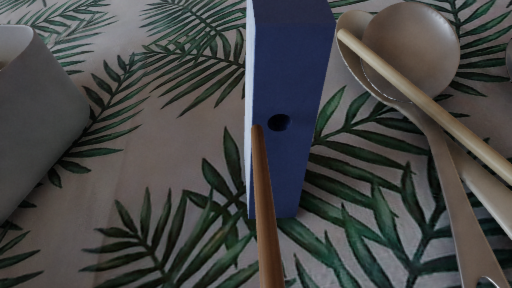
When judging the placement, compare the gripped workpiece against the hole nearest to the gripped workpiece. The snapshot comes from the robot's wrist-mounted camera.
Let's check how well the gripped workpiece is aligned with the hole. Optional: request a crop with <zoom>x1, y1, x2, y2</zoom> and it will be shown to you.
<zoom>220, 70, 340, 190</zoom>
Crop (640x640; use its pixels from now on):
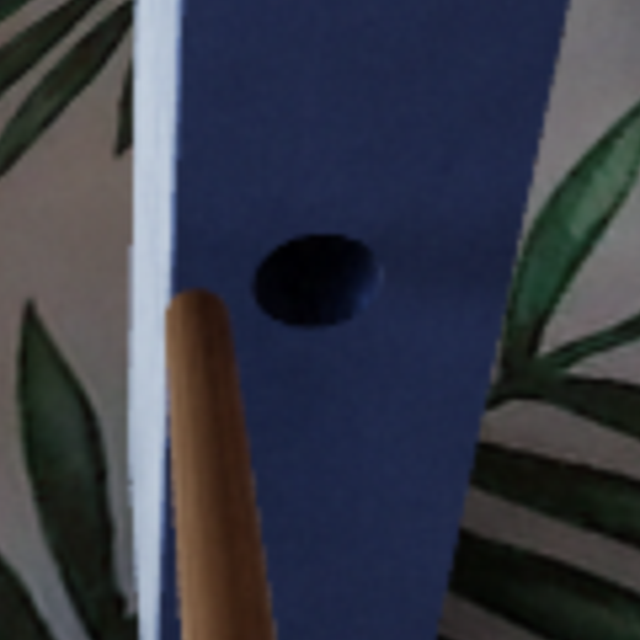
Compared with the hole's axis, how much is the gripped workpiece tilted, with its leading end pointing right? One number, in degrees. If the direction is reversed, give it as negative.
0
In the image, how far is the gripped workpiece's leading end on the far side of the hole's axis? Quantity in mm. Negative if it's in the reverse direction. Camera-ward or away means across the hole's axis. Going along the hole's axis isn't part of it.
-2.9
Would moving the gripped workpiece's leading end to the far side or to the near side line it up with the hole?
Far side
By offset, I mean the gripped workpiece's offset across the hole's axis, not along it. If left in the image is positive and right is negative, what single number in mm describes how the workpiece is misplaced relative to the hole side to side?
+6.9 mm
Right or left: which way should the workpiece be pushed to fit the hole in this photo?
It should be pushed to the right.
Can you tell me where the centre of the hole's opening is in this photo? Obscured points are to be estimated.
(317, 282)
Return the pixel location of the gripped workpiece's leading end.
(195, 304)
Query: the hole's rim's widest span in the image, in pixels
131 px
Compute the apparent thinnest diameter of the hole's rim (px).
93 px
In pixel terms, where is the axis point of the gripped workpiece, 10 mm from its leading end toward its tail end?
(209, 442)
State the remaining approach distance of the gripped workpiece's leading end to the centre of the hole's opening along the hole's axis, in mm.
3.4 mm
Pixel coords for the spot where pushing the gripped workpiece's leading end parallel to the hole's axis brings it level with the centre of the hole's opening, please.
(191, 261)
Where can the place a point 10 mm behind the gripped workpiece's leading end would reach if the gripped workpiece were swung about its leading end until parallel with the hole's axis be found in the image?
(209, 441)
